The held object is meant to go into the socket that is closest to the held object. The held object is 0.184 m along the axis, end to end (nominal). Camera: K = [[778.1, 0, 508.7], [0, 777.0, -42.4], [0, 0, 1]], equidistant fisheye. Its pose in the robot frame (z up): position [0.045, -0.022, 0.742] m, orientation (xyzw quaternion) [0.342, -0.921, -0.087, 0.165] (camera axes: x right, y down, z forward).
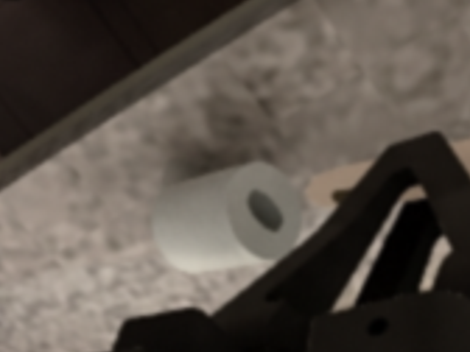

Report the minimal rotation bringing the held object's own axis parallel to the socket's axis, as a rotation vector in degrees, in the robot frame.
[-4, 6, 8]
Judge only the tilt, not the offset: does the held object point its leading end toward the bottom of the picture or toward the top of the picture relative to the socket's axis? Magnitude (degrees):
4° up
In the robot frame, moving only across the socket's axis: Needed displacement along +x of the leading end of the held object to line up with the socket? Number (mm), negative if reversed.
-1.4
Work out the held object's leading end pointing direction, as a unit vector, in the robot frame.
[0.39, 0.83, -0.41]
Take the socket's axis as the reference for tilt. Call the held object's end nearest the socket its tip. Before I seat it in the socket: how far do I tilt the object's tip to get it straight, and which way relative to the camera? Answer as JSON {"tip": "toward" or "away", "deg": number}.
{"tip": "away", "deg": 10}
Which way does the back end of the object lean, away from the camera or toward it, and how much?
Away from the camera, 10 degrees.
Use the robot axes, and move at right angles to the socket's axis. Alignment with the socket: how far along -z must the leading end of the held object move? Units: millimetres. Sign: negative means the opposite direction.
-0.5
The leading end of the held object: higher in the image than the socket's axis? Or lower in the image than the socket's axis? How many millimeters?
1.6 mm higher
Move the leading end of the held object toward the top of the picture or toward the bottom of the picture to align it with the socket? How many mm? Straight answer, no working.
1.6 mm down
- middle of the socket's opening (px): (265, 210)
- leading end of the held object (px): (310, 194)
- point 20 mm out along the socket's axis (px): (315, 199)
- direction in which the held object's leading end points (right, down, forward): [-0.92, 0.28, 0.28]
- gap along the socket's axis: 19.1 mm
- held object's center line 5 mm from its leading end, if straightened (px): (324, 190)
